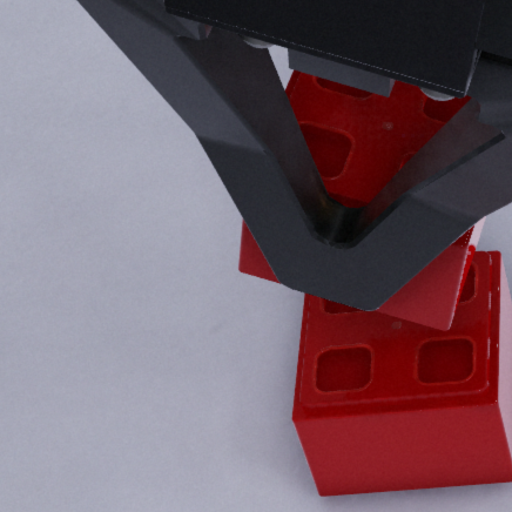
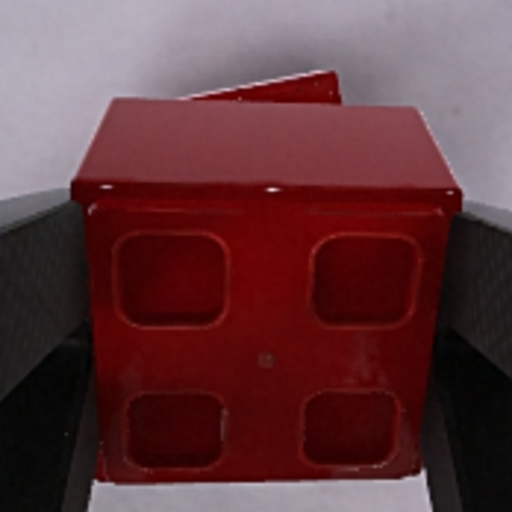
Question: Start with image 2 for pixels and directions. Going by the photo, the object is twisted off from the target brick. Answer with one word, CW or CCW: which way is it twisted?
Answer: CW

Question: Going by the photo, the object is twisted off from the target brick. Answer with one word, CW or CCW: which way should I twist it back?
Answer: CCW

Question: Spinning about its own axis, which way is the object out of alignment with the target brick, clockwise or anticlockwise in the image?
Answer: It's out clockwise.

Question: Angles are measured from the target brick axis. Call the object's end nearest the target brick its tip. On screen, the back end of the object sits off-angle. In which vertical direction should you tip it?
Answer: Up

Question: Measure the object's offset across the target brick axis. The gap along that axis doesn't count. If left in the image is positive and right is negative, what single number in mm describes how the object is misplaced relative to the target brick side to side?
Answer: -2 mm

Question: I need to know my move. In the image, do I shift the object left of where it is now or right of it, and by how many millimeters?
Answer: Left of it, 2 mm

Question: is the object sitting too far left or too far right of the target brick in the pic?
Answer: too far right
